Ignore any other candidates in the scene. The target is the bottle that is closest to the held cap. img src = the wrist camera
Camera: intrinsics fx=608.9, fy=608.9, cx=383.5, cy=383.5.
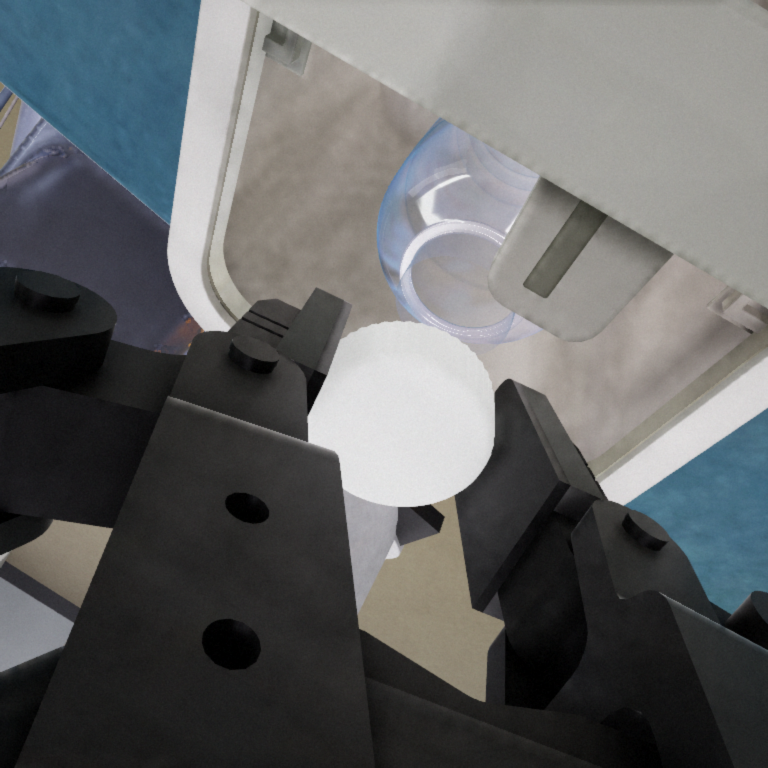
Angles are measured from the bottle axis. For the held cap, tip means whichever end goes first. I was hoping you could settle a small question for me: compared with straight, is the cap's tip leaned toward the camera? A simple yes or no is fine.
No

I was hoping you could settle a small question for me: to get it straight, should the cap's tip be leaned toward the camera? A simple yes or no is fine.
Yes

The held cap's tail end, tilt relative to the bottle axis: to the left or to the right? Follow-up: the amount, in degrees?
right, 9°

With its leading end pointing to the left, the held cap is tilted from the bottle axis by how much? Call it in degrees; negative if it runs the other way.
9

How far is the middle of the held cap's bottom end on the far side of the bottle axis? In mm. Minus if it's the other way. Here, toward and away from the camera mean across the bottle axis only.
-1.4

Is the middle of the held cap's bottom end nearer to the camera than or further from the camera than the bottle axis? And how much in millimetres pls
nearer, 1.4 mm
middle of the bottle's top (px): (463, 285)
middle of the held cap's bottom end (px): (402, 401)
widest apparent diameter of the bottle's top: 138 px
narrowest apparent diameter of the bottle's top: 115 px
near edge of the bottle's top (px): (490, 227)
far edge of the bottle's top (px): (440, 333)
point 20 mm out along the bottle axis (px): (439, 338)
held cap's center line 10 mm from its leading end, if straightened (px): (383, 441)
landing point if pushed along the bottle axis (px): (460, 277)
